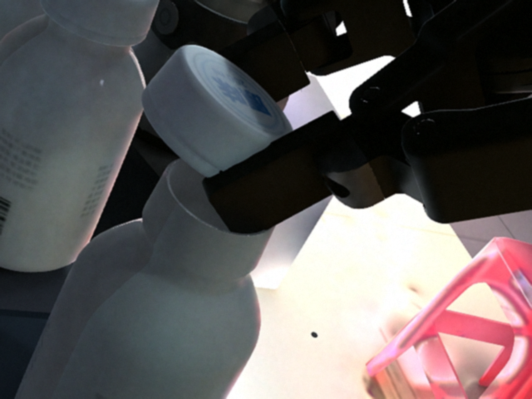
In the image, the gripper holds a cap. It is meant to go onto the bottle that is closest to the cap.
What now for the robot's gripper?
Tilt the cap's upper end 13° to the left and 7° nearer to the camera, pivoting on its bottom. Move the cap 1.2 cm to the right and 0.7 cm nearer to the camera. Then guide it straight on.
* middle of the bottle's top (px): (222, 195)
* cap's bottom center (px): (201, 138)
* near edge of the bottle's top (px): (207, 226)
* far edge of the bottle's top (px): (235, 167)
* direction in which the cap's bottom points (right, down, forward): [-0.64, 0.68, 0.36]
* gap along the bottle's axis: 0.8 cm
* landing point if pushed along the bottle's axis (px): (189, 162)
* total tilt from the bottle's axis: 15°
